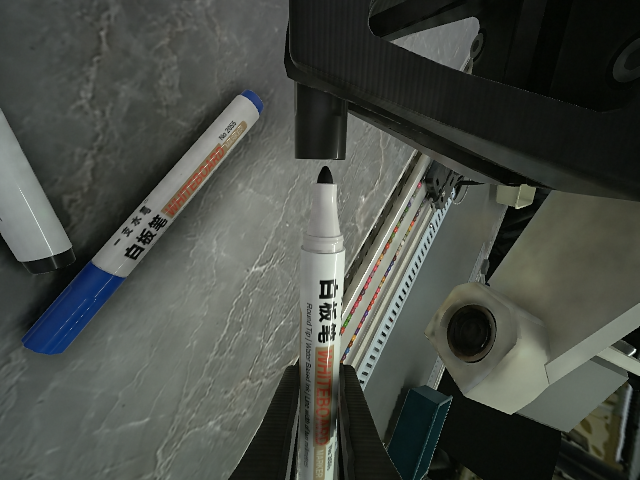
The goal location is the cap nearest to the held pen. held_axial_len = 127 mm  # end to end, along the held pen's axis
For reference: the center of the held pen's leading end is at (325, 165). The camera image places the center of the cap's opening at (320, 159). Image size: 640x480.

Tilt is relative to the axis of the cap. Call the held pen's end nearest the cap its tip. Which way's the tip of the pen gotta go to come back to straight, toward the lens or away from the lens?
Toward
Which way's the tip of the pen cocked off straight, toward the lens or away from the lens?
Away
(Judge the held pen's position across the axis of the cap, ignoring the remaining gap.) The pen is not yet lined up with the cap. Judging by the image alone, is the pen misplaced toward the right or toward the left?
Toward the right
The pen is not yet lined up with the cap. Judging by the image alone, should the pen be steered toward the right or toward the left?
Toward the left
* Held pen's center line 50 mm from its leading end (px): (320, 323)
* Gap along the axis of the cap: 1.6 mm
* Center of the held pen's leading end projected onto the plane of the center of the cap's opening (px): (325, 159)
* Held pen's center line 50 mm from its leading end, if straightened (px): (321, 316)
